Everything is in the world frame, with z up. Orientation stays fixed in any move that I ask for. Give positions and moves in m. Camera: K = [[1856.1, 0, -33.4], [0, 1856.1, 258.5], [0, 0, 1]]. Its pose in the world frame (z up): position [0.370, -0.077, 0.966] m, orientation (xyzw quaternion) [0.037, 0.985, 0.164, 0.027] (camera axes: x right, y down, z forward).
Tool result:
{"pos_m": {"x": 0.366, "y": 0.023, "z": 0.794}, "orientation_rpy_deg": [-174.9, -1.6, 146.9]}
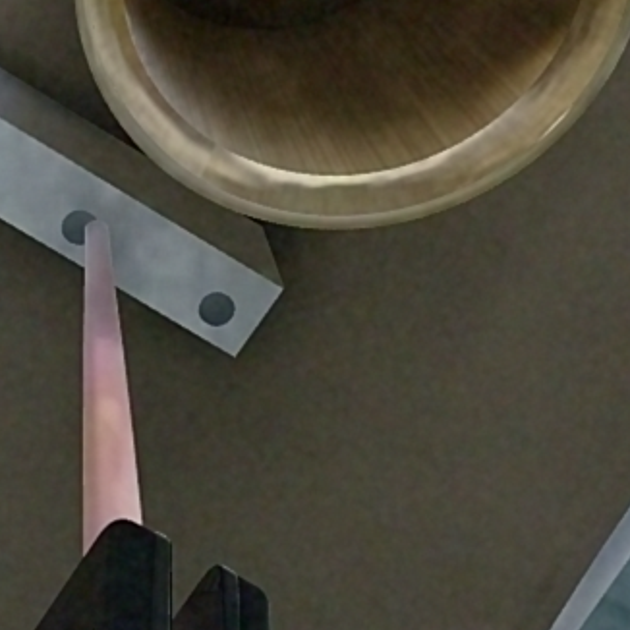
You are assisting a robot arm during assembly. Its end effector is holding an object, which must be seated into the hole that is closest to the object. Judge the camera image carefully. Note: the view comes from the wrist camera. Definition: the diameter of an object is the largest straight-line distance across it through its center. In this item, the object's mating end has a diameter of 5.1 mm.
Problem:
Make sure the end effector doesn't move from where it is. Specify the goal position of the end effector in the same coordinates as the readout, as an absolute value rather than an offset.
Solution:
{"x": 0.366, "y": 0.023, "z": 0.794}
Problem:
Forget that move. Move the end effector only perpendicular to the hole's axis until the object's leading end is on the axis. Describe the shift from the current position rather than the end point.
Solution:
{"x": 0.003, "y": 0.000, "z": 0.000}
